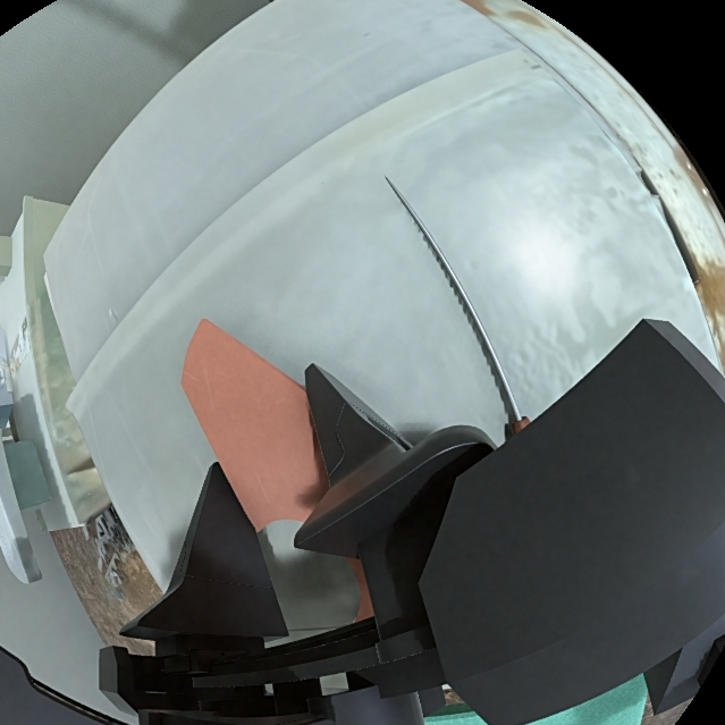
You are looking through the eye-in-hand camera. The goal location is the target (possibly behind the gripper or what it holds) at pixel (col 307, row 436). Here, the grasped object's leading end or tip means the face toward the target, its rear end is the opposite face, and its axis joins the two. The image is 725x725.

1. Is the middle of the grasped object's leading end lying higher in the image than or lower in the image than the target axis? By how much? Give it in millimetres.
29.8 mm lower
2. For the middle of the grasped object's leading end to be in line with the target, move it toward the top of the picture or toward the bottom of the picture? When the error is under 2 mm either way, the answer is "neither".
Up
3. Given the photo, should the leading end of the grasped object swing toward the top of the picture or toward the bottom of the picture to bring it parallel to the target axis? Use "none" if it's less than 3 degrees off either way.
none
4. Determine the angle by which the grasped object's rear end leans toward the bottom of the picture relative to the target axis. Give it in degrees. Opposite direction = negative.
+1
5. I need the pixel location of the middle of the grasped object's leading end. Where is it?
[330, 535]
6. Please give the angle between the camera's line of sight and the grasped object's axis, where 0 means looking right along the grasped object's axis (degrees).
39
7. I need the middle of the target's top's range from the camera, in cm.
13.7 cm
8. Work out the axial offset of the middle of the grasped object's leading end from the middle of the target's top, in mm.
21.3
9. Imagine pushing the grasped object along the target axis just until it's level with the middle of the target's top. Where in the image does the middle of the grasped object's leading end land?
[348, 509]
